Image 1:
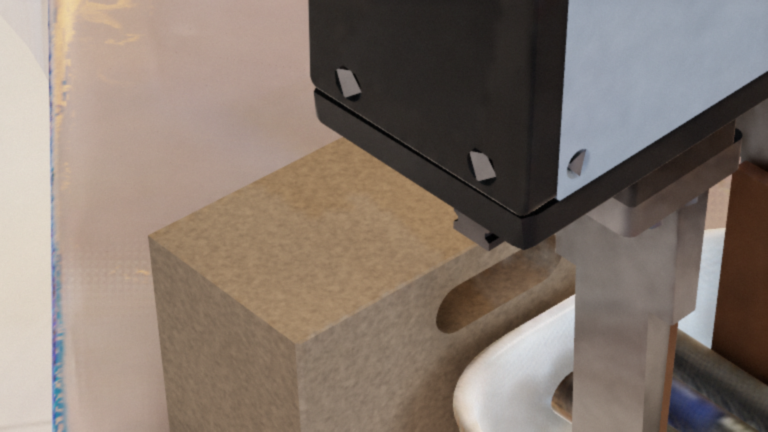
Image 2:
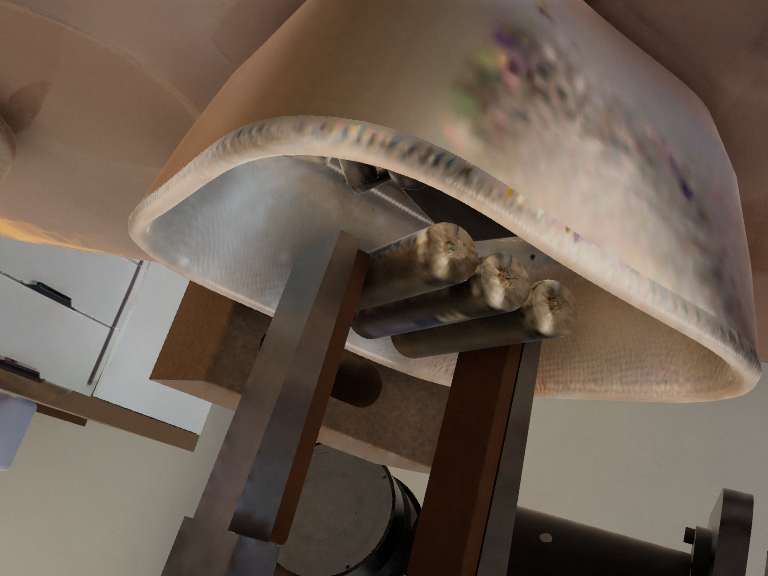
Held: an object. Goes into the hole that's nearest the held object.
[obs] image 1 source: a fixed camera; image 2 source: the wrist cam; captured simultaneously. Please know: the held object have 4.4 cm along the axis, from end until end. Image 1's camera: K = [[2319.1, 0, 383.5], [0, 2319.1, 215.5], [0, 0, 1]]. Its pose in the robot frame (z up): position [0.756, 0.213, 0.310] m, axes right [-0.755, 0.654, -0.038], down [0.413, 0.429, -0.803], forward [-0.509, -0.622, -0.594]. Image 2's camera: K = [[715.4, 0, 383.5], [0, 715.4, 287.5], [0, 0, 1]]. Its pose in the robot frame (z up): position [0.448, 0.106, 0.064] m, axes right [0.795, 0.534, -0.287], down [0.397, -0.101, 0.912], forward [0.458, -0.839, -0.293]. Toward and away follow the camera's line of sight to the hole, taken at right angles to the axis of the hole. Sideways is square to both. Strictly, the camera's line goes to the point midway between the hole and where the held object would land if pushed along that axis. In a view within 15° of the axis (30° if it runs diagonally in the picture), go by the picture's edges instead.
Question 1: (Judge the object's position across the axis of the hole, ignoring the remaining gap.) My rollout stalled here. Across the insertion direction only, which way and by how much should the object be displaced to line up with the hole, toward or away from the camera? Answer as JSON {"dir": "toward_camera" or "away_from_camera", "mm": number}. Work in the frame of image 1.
{"dir": "toward_camera", "mm": 10.3}

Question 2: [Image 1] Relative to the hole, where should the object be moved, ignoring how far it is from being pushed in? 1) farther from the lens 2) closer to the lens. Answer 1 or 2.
2

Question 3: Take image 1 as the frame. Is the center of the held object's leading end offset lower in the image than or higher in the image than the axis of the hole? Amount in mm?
lower, 1.6 mm

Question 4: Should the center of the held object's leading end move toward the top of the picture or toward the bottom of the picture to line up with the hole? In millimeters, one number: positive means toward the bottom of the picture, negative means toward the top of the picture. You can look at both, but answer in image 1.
-1.6

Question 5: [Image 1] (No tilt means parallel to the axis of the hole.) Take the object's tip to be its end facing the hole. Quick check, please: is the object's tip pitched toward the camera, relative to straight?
Yes

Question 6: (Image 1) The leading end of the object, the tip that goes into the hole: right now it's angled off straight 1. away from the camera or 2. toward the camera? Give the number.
2
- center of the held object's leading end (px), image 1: (606, 362)
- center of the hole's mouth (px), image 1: (500, 283)
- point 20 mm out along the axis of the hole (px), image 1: (574, 331)
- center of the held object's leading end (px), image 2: (367, 316)
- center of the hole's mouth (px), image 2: (323, 368)
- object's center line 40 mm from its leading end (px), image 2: (493, 284)
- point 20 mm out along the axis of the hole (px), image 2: (368, 367)
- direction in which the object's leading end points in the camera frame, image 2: [-0.51, 0.16, 0.84]
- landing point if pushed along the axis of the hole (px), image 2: (315, 323)
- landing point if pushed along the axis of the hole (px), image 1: (521, 307)
